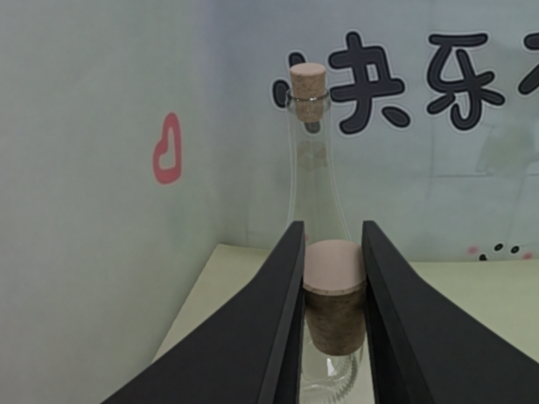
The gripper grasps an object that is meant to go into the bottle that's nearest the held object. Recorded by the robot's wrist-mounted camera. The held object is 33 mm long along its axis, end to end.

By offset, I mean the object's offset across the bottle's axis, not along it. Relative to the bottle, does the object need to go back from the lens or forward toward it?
Forward toward the lens, 3.8 mm.
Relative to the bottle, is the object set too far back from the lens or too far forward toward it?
Too far back from the lens, 3.8 mm.
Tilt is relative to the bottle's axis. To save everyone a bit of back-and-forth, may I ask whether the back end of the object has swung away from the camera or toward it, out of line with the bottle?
Away
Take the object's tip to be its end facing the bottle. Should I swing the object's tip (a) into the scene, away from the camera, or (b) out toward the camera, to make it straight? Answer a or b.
a
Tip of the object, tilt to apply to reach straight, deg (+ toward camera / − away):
-4°
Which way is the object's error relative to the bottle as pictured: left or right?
Right
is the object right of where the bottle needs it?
yes
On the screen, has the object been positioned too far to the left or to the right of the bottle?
It has been positioned too far to the right.
